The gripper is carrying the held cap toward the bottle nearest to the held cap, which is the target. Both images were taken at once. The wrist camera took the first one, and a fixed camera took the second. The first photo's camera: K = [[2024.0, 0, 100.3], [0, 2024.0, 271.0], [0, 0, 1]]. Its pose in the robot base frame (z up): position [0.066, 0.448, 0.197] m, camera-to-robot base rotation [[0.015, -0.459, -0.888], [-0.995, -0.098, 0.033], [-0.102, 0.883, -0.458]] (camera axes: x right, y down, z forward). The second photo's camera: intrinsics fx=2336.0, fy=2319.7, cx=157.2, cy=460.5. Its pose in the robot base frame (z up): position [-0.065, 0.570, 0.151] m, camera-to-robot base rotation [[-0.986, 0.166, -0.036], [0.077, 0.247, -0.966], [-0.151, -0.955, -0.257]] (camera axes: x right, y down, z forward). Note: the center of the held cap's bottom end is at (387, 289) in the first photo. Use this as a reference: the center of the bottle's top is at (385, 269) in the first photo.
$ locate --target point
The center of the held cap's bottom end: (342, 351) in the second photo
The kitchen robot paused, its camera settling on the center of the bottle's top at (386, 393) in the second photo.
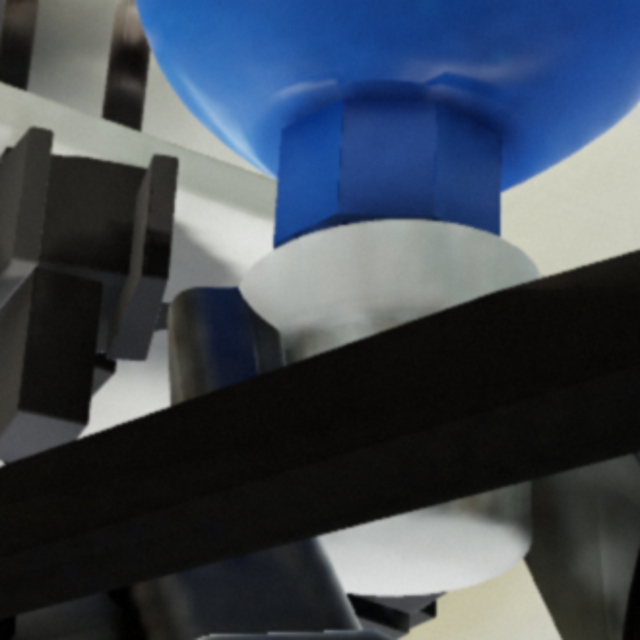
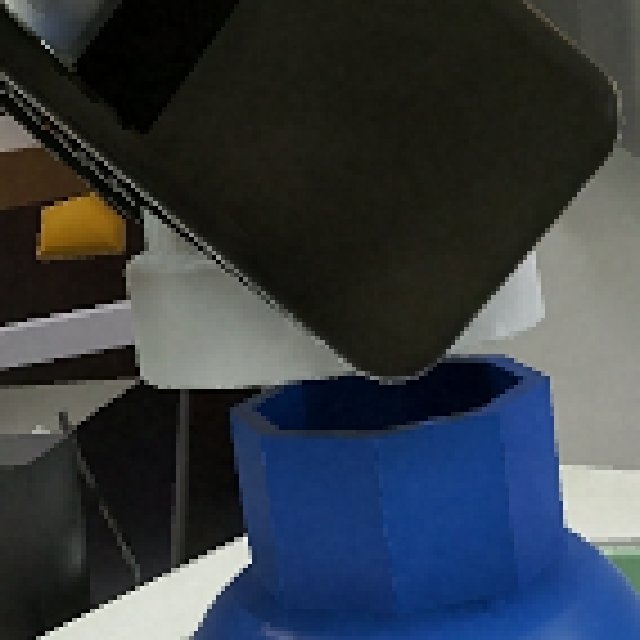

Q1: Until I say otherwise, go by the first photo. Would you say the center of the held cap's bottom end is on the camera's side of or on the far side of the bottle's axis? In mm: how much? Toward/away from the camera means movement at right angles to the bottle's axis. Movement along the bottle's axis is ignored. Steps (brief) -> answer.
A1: The first photo: leading end at (387, 289), bottle at (385, 269)
The second photo: leading end at (342, 351), bottle at (386, 393)
Let g be the gap along the axis, d the offset away from the first photo's camera, and s the offset to the right in the first photo
s ≈ 0.2 mm
In the first photo it looks 1.7 mm out along the axis: 0.88 g + 0.47 d = 1.7
In the second photo it looks -2.4 mm across the axis (right is positive): 0.97 d - 0.26 s = -2.4
Solving: g = 3.2 mm, d = -2.4 mm
So: 2.4 mm to the camera's side

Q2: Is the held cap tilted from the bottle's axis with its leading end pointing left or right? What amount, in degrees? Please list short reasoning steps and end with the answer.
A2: Leading end at (387, 289)
20 mm back along its center line: (407, 516)
If it were straight, that would be at (378, 516)
The difference has a component of 29.1 px right
At about 12.93 px/mm, that's 29.1 / 12.93 = 2.3 mm
Its back end leans asin(2.3 / 20) = 7° that way, so its leading end points left
So: 7 degrees left

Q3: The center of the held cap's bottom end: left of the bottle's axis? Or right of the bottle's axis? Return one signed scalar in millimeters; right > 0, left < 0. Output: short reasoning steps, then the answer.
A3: Leading end at (387, 289), bottle at (385, 269)
Gap along the axis ≈ 3.1 mm
Pushed straight on, it lands at (389, 255)
Its miss has a component of 2.8 px right
Scale that way ≈ 12.02 px/mm
Offset = 2.8 / 12.02 = 0.2 mm
So: 0.2
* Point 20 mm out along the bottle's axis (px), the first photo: (376, 489)
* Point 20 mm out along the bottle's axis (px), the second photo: (345, 76)
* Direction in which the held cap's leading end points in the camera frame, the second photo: [0.17, 0.97, 0.15]
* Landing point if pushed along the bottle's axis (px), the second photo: (349, 399)

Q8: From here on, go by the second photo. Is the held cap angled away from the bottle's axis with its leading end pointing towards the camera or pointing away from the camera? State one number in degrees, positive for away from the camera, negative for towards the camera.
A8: -6
